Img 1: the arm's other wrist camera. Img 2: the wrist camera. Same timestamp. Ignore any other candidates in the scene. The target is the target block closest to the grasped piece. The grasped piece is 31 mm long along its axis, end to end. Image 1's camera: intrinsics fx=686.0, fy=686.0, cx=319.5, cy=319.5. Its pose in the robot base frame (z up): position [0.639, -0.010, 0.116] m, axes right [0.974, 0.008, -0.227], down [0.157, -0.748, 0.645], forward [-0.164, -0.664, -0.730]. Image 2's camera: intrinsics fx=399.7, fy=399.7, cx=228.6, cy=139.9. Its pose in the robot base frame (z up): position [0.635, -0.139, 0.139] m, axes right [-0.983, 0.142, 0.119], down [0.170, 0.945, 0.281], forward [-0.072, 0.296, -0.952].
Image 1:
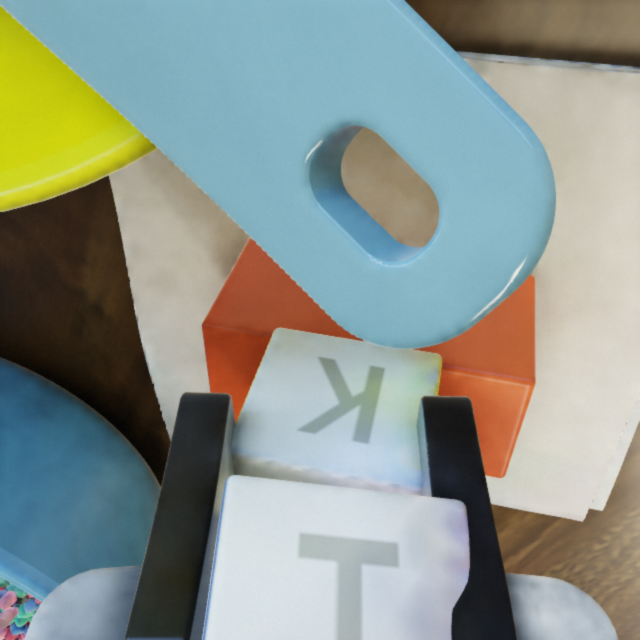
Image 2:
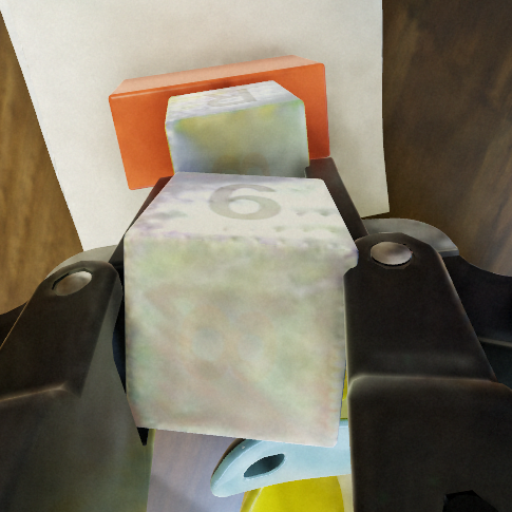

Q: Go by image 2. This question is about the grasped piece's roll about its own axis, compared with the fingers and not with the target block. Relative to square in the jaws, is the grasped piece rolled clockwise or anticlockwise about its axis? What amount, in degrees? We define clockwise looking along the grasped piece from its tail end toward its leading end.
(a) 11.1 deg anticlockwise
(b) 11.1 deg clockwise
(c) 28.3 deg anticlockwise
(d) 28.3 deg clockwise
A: b
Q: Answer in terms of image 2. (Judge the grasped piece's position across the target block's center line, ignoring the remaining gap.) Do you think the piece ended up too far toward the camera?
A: No
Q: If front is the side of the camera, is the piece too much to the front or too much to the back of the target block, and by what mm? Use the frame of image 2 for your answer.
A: Too much to the back, 10.5 mm.
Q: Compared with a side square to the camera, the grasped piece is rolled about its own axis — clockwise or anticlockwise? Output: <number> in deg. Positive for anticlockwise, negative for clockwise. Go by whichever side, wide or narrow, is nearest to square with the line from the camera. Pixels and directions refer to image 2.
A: 3.3
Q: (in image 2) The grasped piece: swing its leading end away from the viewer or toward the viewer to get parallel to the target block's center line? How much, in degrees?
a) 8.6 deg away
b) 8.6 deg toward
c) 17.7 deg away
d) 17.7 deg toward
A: b
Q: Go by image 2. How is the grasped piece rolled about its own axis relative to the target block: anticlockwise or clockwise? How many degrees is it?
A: Clockwise, 10.5 deg
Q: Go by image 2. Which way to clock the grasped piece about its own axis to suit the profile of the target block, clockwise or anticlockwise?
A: Anticlockwise
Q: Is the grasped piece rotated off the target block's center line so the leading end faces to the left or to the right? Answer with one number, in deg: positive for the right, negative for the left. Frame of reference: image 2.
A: 9.8
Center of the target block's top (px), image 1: (320,527)
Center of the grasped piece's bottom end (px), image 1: (327,535)
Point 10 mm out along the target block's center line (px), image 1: (304,587)
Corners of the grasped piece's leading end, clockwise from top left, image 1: (226,468), (468,497), (403,586), (211,566)
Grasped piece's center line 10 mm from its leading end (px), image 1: (324,611)
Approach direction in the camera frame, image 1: [0.23, -0.65, 0.73]
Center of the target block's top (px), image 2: (244,177)
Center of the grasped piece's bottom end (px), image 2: (245,243)
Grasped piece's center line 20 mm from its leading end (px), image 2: (238,300)
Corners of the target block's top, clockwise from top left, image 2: (163,123), (305,99), (316,224), (188,249)
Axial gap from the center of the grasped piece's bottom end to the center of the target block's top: 7.6 mm
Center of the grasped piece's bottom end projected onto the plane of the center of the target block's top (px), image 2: (239,225)
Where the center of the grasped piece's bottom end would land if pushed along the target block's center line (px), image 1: (338,489)
